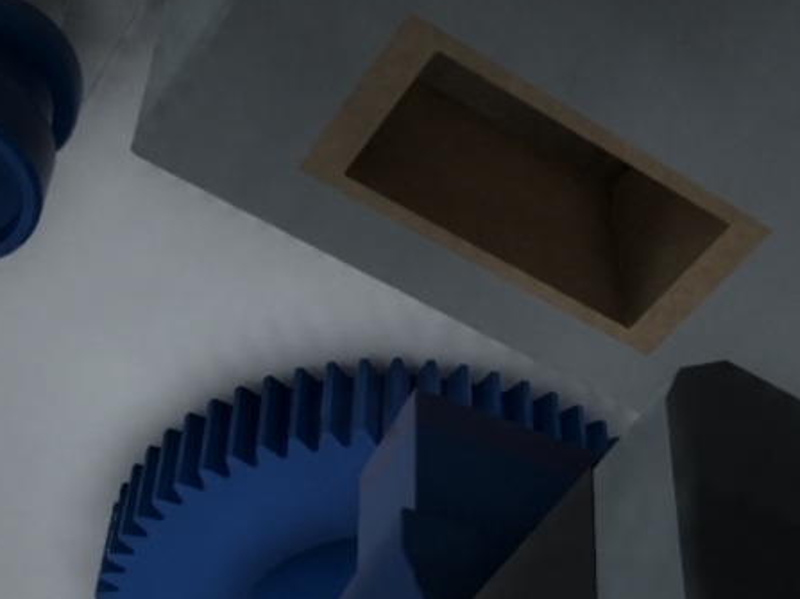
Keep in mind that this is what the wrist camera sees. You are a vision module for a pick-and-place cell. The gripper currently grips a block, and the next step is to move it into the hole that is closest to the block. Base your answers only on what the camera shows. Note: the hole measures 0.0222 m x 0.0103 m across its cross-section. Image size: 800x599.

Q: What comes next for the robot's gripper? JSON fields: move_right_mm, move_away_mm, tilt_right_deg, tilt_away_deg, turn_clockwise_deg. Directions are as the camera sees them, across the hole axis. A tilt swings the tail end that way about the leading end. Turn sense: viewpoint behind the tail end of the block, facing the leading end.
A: {"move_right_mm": 0.5, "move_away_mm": -0.2, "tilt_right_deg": 0, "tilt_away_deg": 1, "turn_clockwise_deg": 8}
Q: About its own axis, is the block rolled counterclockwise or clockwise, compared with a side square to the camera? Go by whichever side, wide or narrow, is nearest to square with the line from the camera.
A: clockwise
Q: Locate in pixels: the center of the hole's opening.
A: [540, 200]
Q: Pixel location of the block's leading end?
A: [553, 489]
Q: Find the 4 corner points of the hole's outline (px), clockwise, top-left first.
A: [436, 49], [731, 225], [629, 329], [342, 174]
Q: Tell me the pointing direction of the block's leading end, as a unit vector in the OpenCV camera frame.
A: [-0.04, -0.70, 0.71]
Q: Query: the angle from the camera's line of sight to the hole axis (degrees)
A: 36 degrees
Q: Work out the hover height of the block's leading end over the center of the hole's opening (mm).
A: 25 mm
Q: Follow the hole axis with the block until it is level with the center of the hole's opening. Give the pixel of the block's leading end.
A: [532, 203]
